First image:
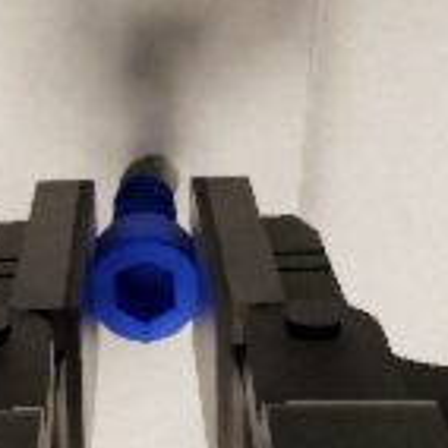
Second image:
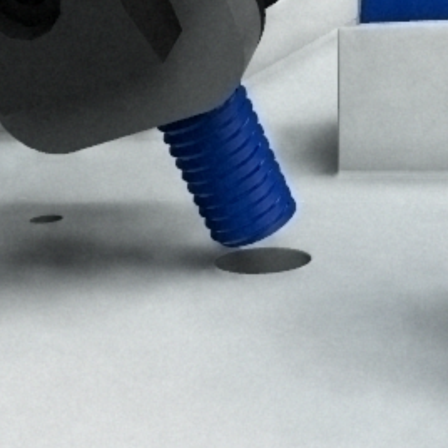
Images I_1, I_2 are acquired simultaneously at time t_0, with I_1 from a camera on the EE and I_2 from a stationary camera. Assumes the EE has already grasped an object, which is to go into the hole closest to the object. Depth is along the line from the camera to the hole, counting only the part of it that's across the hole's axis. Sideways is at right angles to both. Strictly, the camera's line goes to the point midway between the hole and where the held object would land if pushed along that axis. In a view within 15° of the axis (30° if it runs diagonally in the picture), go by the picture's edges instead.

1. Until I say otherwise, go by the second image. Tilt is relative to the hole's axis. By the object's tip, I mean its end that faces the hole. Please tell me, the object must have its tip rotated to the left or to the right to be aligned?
To the left.

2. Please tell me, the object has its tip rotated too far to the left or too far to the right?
Too far to the right.

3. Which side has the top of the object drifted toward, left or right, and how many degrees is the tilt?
Left, 21°

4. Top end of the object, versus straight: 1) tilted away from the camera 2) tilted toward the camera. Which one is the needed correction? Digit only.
1

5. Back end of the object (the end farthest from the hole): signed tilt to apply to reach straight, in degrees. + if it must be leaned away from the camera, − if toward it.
13°

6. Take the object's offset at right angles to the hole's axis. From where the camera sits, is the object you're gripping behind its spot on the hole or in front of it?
In front

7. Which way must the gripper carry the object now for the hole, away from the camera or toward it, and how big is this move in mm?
Away from the camera, 2.2 mm.

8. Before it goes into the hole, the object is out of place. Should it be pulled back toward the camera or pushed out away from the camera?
Pushed out

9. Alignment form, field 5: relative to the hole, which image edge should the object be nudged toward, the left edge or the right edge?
Right edge

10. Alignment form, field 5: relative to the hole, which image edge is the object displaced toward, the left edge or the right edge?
Left edge
